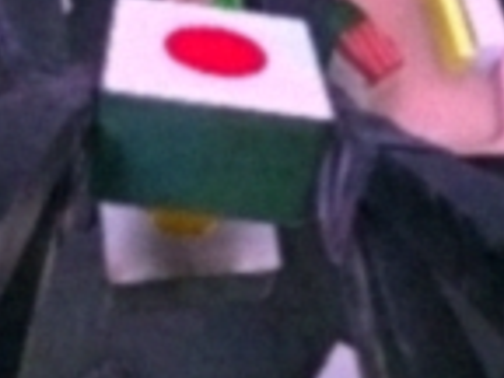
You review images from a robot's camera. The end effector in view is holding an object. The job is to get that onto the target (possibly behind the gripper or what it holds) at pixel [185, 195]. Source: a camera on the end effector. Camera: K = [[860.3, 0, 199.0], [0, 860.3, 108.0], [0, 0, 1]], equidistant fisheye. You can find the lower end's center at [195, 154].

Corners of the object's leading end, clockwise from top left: [103, 89], [283, 113], [305, 230], [85, 203]
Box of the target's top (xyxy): [92, 112, 285, 286]
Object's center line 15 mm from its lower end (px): [209, 84]
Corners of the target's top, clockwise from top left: [92, 121], [259, 112], [285, 272], [104, 286]
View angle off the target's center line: 24 degrees
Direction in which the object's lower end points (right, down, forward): [-0.16, 0.85, 0.50]
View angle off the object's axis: 57 degrees
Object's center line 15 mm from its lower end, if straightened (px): [202, 114]
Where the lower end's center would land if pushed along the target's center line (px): [184, 210]
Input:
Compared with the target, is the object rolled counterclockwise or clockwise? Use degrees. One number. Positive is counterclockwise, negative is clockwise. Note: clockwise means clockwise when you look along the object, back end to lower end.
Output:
-9
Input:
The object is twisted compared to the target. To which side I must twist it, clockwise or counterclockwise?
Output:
Counterclockwise
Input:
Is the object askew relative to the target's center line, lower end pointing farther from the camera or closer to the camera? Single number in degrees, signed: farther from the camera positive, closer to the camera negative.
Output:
-30
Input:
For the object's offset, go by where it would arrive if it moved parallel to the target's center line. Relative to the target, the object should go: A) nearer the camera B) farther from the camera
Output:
B
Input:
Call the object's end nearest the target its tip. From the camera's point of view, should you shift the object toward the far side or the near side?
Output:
The far side
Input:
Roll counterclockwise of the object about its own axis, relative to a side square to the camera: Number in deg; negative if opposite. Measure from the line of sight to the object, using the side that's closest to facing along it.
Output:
7
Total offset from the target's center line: 4 mm
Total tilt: 30 degrees
